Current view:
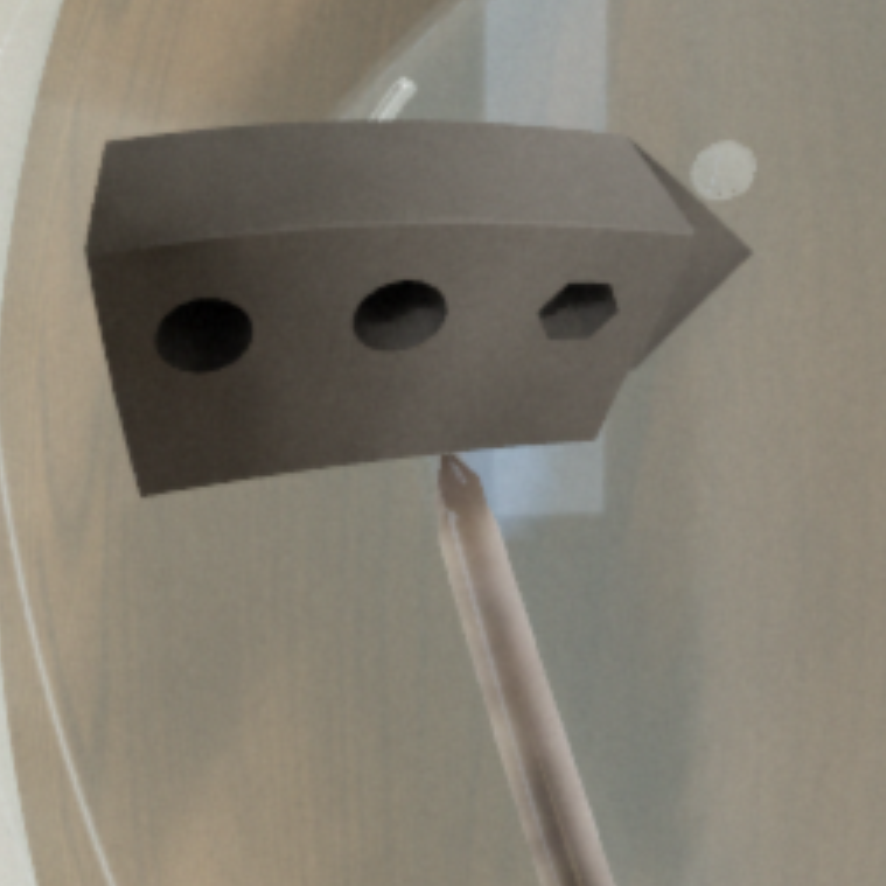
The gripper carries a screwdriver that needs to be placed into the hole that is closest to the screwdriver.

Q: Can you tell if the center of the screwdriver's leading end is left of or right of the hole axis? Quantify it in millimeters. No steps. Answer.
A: 0 mm
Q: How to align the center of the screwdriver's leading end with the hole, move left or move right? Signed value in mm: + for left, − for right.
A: 0
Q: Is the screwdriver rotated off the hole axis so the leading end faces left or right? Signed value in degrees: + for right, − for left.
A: 1
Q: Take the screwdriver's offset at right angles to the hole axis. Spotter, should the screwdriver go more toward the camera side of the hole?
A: Yes
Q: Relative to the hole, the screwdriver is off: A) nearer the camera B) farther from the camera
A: B
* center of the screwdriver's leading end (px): (446, 456)
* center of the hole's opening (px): (400, 317)
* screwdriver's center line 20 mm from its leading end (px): (509, 669)
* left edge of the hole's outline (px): (354, 331)
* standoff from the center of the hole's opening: 17 mm
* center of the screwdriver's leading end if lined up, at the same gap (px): (438, 447)
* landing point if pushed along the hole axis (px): (407, 327)
